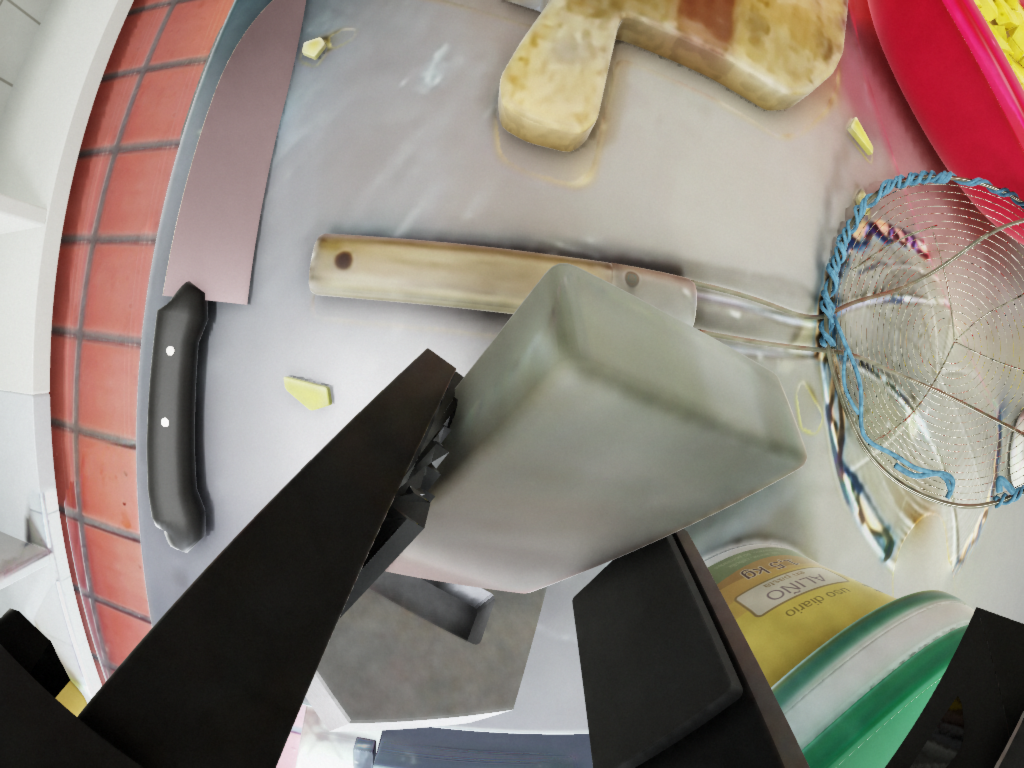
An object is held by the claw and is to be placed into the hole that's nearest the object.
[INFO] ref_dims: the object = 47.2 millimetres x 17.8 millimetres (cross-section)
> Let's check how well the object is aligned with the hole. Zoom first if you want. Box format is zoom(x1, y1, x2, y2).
zoom(230, 158, 840, 768)
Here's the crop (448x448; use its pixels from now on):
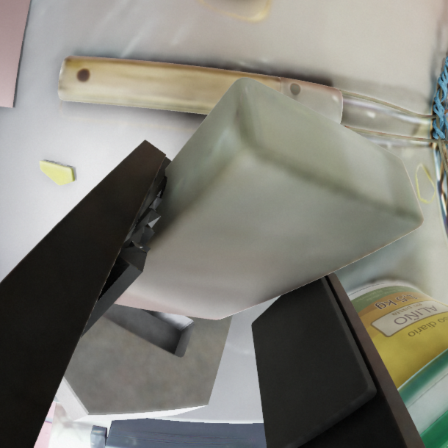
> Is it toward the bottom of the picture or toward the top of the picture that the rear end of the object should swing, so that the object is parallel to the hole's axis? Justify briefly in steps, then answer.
Leading end at (158, 287)
50 mm back along its center line: (244, 231)
If it were straight, that would be at (236, 199)
The difference has a component of 27.2 px toward the bottom of the picture
At about 3.15 px/mm, that's 27.2 / 3.15 = 8.6 mm
Its rear end leans asin(8.6 / 50) = 10° that way, so its leading end points toward the top of the picture
So: up
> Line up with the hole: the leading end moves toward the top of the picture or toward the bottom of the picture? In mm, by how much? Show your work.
Leading end at (158, 287), hole at (137, 312)
Gap along the axis ≈ 23.3 mm
Pushed straight in, it lands at (135, 312)
Its miss has a component of 0.7 px toward the bottom of the picture
Scale that way ≈ 2.26 px/mm
Offset = 0.7 / 2.26 = 0.3 mm
So: up, 0.3 mm
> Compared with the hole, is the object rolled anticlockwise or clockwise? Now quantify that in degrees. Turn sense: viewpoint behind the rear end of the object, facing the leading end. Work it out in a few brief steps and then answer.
Across its leading end, its midline runs from (156, 312) to (159, 264)
Matched to the hole, that would run from (147, 309) to (168, 268)
So it's rolled about 22° anticlockwise
So: anticlockwise, 22°
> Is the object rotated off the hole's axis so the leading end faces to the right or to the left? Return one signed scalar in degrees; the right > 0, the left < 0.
-2
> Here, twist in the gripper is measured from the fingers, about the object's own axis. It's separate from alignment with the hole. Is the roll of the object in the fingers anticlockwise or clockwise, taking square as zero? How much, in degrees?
anticlockwise, 21°
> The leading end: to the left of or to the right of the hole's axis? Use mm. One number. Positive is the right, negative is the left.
-0.6
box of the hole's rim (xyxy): [73, 264, 195, 359]
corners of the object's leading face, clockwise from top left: (96, 248), (215, 276), (216, 321), (89, 299)
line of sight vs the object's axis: 28°
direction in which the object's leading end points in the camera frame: [-0.51, 0.53, 0.68]
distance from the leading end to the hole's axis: 0.7 mm
